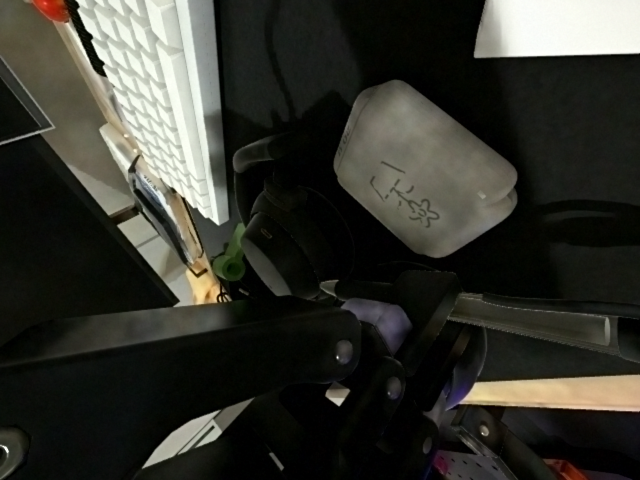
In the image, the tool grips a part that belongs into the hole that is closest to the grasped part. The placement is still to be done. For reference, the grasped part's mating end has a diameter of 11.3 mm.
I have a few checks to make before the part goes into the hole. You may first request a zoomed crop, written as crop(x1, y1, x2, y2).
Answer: crop(220, 150, 410, 340)
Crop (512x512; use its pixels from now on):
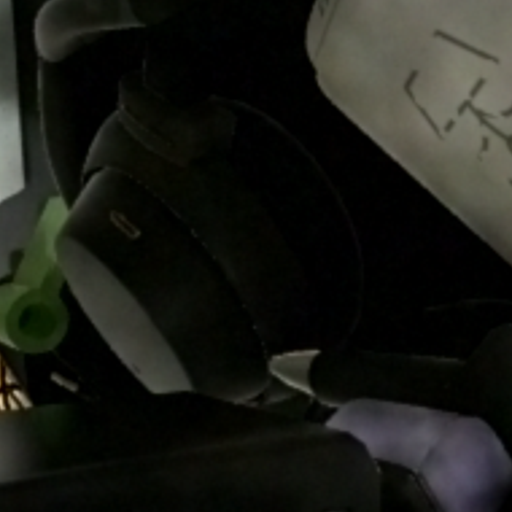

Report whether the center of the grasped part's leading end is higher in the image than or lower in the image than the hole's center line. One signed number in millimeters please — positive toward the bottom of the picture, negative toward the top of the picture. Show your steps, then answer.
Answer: Leading end at (276, 365), hole at (38, 321)
Gap along the axis ≈ 155.0 mm
Pushed straight in, it lands at (41, 305)
Its miss has a component of 17.0 px toward the top of the picture
Scale that way ≈ 2.63 px/mm
Offset = 17.0 / 2.63 = 6.5 mm
Final answer: -6.5

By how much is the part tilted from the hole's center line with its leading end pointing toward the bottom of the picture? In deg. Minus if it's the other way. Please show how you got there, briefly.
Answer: Leading end at (276, 365)
30 mm back along its center line: (376, 381)
If it were straight, that would be at (375, 390)
The difference has a component of 8.7 px toward the top of the picture
At about 5.7 px/mm, that's 8.7 / 5.7 = 1.5 mm
Its rear end leans asin(1.5 / 30) = 3° that way, so its leading end points toward the bottom of the picture
Final answer: 3
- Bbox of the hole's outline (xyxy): [18, 302, 57, 341]
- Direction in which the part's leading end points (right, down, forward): [-0.58, 0.04, 0.81]
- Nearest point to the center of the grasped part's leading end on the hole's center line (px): (270, 396)
